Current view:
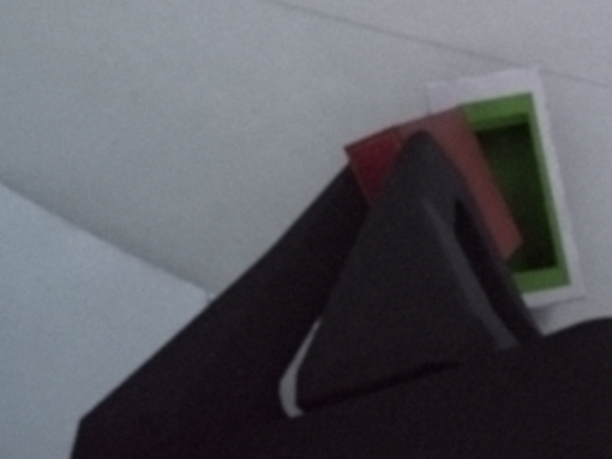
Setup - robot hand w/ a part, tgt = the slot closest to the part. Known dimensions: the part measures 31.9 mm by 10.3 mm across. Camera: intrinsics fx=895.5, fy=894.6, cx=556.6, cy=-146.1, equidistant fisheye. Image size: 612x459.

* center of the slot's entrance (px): [512, 194]
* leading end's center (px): [471, 181]
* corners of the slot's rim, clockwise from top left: [466, 122], [528, 111], [559, 267], [495, 279]
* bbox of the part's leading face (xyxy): [420, 104, 524, 256]
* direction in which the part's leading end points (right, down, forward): [0.17, 0.19, 0.97]
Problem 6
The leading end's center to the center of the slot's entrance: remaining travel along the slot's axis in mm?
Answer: Unclear from nearly end-on: about 0 to 20 mm. A look from the side would help.
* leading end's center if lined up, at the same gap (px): [511, 193]
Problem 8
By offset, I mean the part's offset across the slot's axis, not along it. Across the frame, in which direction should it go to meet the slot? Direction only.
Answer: right
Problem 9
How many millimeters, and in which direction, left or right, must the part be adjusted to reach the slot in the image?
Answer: 8.5 mm, right
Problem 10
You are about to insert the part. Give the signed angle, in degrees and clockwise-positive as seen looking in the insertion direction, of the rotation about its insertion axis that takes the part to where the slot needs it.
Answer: +12.2°
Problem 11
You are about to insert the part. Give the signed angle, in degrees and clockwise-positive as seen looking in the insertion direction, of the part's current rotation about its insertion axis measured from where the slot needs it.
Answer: -12.2°
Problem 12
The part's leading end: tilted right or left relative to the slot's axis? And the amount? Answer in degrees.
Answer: Hard to tell from this view: somewhere between 6.0 degrees right and 47.0 degrees right. A closer look or another angle would help.
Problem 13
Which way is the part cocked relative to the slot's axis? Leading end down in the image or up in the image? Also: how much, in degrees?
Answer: Can't tell exactly from this view: somewhere between 26.0 degrees up and 16.0 degrees down. A closer look or another angle would help.
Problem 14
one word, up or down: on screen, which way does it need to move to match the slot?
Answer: down
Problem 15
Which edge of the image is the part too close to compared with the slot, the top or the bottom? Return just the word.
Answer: top
